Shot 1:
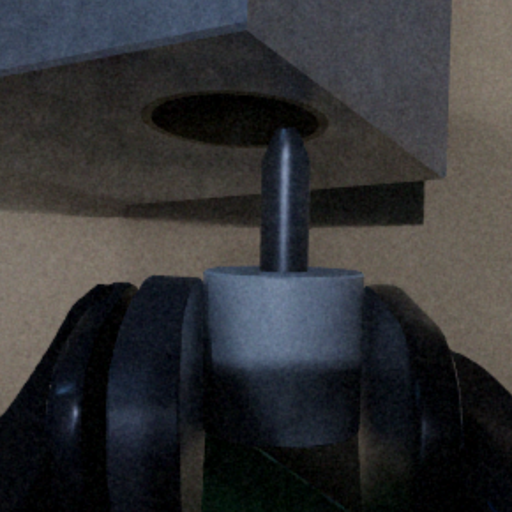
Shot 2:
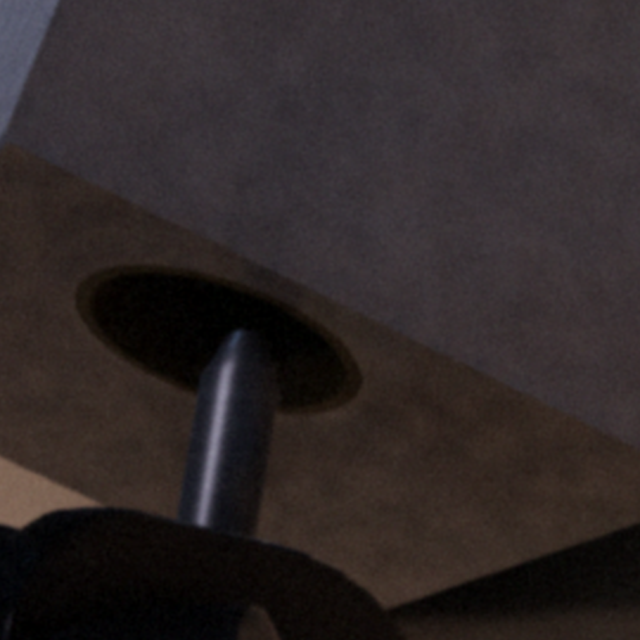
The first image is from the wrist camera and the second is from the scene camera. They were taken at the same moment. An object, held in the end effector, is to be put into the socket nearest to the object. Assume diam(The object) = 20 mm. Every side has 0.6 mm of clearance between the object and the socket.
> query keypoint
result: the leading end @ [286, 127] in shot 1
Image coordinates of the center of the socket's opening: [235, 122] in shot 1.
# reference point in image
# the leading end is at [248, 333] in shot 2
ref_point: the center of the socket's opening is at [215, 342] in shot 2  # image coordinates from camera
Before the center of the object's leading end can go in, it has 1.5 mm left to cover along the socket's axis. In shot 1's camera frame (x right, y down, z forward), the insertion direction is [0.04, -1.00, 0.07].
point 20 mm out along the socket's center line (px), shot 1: [227, 280]
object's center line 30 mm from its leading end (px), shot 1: [281, 370]
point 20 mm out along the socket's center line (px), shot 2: [136, 569]
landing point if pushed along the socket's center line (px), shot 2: [254, 316]
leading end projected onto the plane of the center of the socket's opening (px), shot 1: [287, 115]
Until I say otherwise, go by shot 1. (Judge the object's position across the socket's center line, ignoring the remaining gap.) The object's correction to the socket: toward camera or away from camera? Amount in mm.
Away from camera, 4 mm.
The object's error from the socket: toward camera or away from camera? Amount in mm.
Toward camera, 4 mm.
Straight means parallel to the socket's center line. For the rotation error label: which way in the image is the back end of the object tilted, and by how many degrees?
Right, 2°
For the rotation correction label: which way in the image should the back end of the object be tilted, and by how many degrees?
Left, 2°
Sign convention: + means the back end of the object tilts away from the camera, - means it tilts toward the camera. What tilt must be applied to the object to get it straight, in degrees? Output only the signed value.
-12
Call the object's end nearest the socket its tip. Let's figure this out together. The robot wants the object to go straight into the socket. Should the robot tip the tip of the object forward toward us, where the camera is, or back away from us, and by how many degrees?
Back away from us, 12 degrees.
